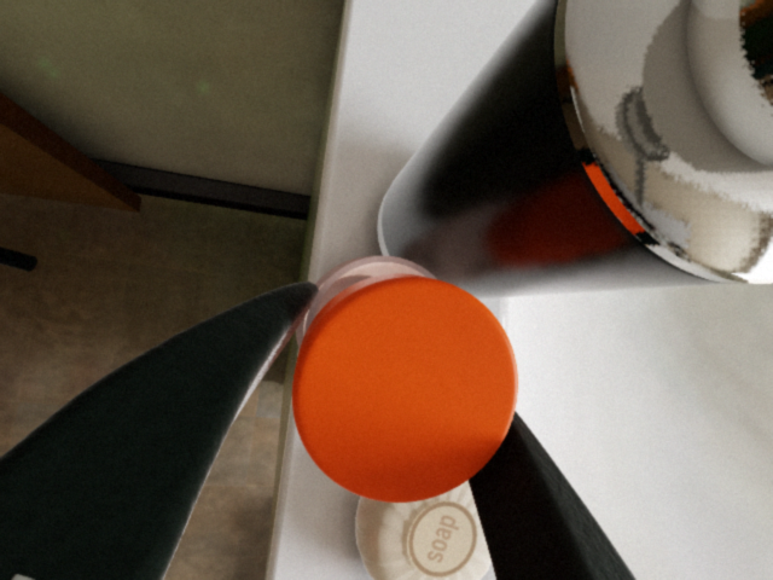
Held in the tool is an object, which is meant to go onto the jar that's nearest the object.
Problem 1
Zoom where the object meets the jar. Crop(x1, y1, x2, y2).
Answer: crop(150, 150, 580, 580)
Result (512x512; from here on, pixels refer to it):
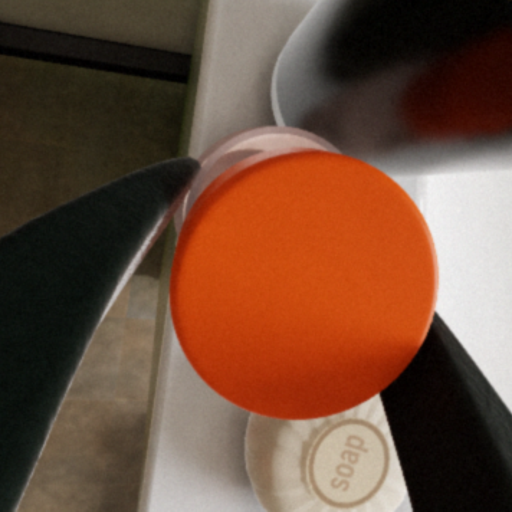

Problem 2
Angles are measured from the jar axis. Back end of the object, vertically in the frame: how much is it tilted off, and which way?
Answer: 8°, down

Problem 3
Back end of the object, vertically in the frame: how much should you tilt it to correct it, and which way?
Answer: 8°, up

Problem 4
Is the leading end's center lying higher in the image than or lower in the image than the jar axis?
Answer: Lower

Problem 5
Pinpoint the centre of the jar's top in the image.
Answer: (280, 220)

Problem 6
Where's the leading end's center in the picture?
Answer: (294, 265)

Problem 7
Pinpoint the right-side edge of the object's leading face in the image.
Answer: (406, 263)

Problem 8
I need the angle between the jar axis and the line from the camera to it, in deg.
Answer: 14 degrees

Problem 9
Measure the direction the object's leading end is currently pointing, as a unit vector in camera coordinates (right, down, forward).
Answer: [-0.16, -0.09, 0.98]

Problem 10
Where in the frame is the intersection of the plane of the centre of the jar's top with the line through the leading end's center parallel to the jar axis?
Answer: (279, 255)

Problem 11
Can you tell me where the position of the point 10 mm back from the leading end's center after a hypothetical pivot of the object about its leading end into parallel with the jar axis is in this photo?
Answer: (307, 272)
